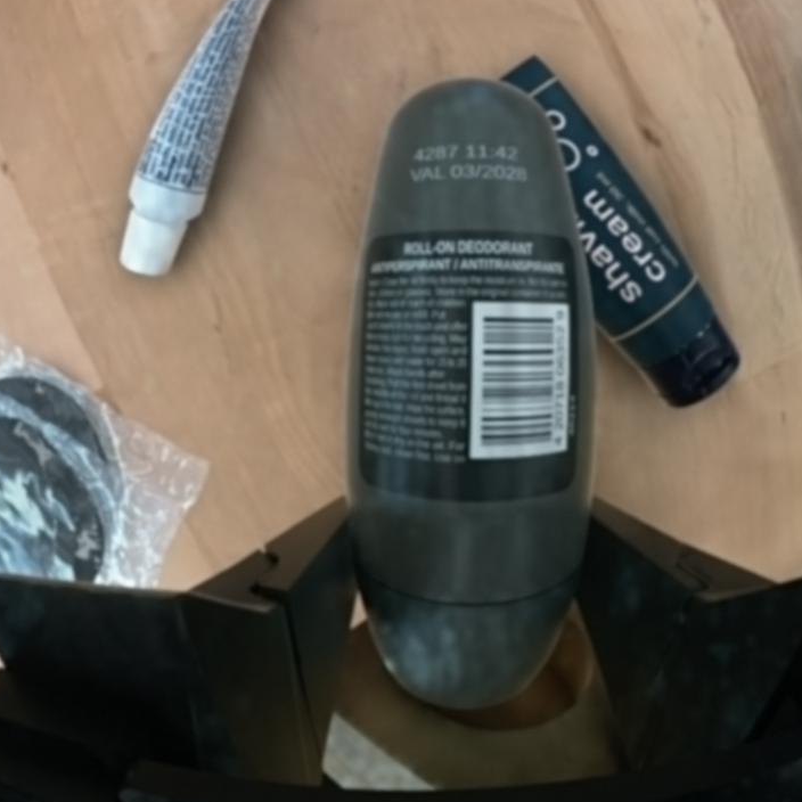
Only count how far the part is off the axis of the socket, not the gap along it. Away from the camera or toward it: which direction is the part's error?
Toward the camera.
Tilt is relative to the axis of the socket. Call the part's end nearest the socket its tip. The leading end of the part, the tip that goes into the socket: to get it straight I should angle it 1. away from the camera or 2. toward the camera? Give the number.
1
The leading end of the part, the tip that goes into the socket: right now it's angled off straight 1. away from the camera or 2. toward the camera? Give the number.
2
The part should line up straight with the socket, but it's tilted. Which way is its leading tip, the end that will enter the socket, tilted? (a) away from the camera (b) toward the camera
b
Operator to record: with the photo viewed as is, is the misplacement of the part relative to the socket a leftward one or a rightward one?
Leftward
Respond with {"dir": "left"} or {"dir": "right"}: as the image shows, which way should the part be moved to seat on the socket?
{"dir": "right"}
